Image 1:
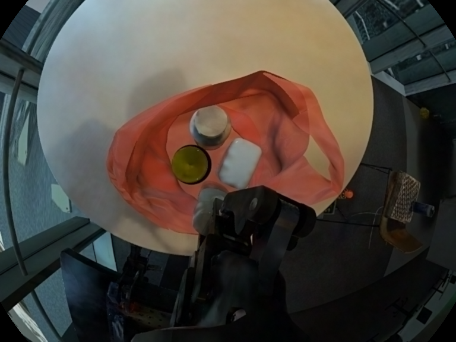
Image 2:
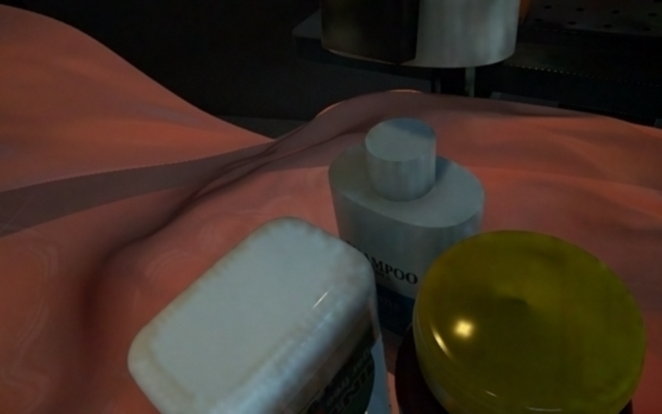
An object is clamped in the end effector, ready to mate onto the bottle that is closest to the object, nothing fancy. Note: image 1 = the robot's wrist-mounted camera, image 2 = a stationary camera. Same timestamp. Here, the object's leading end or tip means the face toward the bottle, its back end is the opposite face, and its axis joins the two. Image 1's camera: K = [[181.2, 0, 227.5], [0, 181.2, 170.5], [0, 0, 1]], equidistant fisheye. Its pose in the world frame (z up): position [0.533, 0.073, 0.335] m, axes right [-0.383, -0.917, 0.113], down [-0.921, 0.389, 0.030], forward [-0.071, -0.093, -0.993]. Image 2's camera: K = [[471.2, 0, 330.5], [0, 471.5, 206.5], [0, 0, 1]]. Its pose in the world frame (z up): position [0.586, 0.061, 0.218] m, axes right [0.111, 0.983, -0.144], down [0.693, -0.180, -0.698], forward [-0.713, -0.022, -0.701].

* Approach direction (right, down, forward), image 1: [-0.11, -0.03, 0.99]
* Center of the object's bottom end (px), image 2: (413, 48)
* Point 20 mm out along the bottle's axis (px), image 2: (396, 68)
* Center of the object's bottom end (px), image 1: (216, 216)
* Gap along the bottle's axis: 21.1 mm
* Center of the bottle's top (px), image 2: (400, 138)
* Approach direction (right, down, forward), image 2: [0.14, 0.70, 0.70]
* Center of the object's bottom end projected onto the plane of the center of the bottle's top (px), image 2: (415, 122)
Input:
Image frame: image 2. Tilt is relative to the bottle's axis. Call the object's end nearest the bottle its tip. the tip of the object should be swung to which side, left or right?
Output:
right
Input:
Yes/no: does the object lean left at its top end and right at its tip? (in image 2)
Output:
no
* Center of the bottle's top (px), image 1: (217, 204)
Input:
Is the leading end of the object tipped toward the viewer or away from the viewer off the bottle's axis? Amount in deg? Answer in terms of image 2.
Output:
Toward, 15.0°
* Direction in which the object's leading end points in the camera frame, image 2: [0.07, 0.86, 0.50]
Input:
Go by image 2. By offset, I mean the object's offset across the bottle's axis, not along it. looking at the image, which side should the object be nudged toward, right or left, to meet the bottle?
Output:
left
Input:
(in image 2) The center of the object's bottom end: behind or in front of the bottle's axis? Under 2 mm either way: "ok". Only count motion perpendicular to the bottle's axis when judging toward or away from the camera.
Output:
Behind
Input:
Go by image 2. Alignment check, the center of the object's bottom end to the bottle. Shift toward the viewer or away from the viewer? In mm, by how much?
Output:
Toward, 6.3 mm
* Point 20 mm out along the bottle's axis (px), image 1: (219, 209)
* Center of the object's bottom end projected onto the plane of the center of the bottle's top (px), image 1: (215, 210)
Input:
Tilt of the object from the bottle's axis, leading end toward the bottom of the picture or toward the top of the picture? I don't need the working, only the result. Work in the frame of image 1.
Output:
Up
